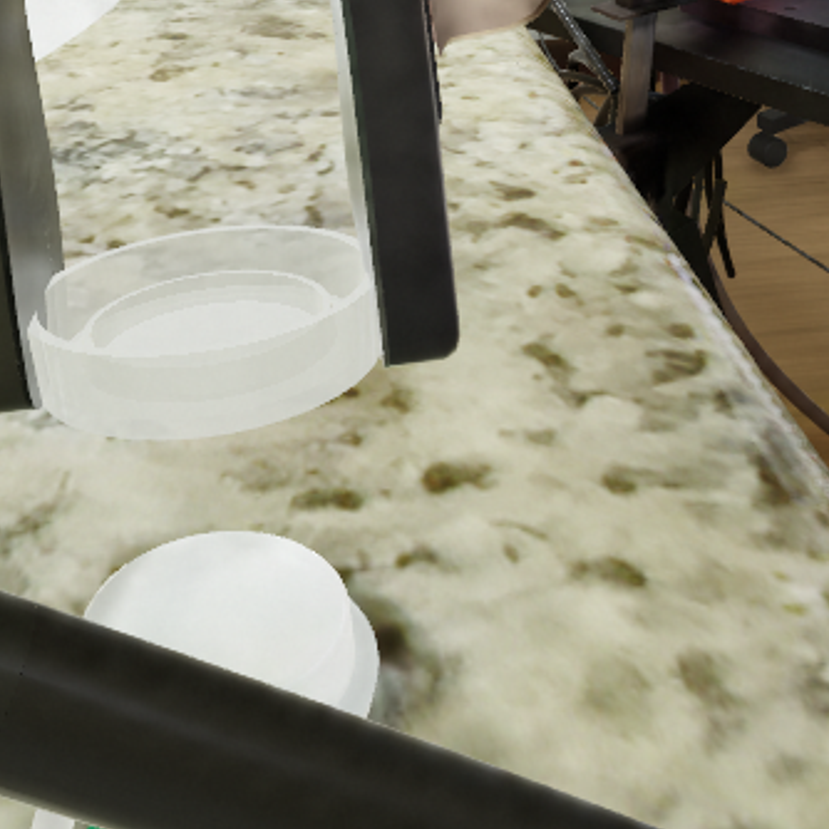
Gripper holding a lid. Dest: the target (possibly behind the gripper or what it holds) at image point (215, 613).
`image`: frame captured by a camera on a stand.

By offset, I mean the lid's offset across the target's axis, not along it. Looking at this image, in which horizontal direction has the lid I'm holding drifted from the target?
To the right.

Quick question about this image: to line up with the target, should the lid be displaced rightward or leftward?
It should be displaced leftward.

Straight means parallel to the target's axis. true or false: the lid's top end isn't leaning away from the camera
false

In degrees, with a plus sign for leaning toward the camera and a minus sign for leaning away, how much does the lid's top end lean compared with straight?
-10°

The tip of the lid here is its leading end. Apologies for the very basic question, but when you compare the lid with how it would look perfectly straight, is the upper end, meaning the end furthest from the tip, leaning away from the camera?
Yes

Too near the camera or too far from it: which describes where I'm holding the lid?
Too near the camera.

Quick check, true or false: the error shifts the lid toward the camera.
True

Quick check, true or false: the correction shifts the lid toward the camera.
False
